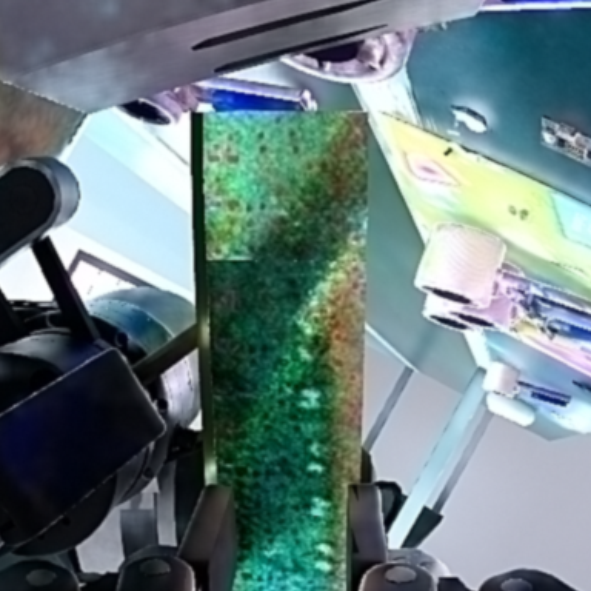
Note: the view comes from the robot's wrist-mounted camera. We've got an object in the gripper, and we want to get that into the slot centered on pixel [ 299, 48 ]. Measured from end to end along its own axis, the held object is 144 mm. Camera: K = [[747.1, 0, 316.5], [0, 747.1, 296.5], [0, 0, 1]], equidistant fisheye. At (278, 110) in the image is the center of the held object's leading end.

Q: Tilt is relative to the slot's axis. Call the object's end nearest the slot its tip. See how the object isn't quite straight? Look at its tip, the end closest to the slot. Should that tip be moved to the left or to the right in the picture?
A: Left

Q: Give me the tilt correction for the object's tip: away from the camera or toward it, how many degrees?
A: Away from the camera, 10.9°

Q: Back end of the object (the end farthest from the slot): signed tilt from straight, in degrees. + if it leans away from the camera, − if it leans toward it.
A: 10.9°

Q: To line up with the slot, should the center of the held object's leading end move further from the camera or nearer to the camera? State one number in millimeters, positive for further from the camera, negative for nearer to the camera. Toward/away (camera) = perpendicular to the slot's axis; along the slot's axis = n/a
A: +2.6

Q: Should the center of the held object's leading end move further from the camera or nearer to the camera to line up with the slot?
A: further
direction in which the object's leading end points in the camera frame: [0.00, -0.96, -0.28]
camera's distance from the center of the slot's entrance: 14.6 cm
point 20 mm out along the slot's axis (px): (324, 147)
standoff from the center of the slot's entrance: 11.4 mm
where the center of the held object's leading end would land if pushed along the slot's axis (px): (263, 53)
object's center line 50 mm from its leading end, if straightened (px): (342, 368)
